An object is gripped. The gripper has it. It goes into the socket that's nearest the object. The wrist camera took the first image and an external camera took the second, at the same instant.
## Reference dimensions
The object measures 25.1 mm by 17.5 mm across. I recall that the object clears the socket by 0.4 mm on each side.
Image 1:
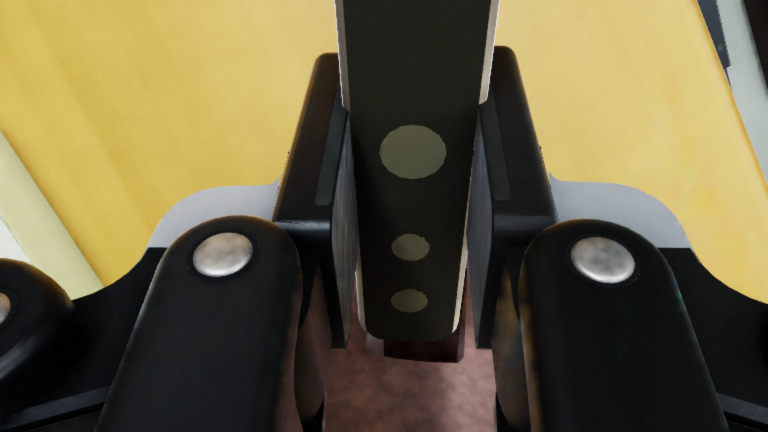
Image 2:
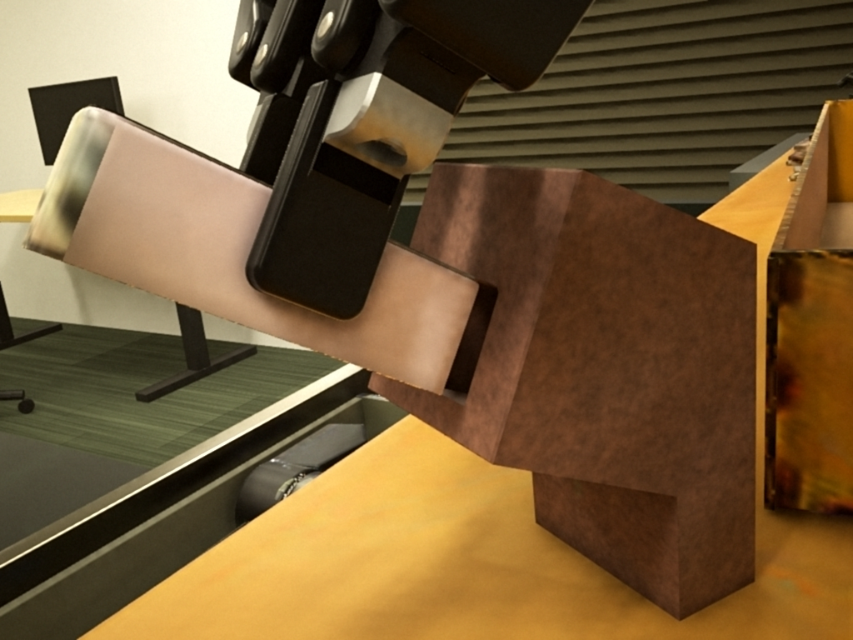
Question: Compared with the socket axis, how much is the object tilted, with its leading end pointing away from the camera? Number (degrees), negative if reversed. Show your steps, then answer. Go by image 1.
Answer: Leading end at (409, 290)
50 mm back along its center line: (414, 54)
If it were straight, that would be at (416, 37)
The difference has a component of 14.6 px closer to the camera
At about 2.71 px/mm, that's 14.6 / 2.71 = 5.4 mm
Its tail end leans asin(5.4 / 50) = 6° that way, so its leading end points farther from the camera
So: 6

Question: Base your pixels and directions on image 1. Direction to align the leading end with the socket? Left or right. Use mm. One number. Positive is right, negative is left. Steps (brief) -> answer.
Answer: Leading end at (409, 290), socket at (419, 307)
Gap along the axis ≈ 4.4 mm
Pushed straight in, it lands at (408, 306)
Its miss has a component of 10.8 px left
Scale that way ≈ 5.03 px/mm
Offset = 10.8 / 5.03 = 2.1 mm
So: 2.1

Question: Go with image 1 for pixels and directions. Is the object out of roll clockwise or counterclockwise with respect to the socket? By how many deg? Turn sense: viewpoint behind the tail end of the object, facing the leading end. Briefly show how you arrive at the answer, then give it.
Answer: Across its leading end, its midline runs from (371, 289) to (446, 291)
Matched to the socket, that would run from (372, 286) to (446, 294)
So it's rolled about 5° counterclockwise
So: counterclockwise, 5°

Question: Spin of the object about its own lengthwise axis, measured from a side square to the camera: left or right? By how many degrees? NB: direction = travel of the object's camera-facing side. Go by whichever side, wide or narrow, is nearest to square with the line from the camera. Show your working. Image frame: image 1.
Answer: Across its leading end, its midline runs from (371, 289) to (446, 291)
Square to the camera, that would run from (371, 289) to (446, 291)
So it's rolled about 0°
So: 0°
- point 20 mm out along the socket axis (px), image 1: (423, 229)
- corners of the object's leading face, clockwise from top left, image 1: (375, 243), (444, 245), (449, 345), (367, 343)
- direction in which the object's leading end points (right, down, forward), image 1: [0.02, 0.72, 0.69]
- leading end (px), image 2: (447, 335)
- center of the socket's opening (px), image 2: (460, 336)
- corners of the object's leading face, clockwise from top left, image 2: (448, 278), (486, 282), (446, 397), (411, 385)
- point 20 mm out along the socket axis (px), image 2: (379, 315)
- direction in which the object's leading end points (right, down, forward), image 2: [0.80, 0.33, 0.51]
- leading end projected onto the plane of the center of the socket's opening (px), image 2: (464, 339)
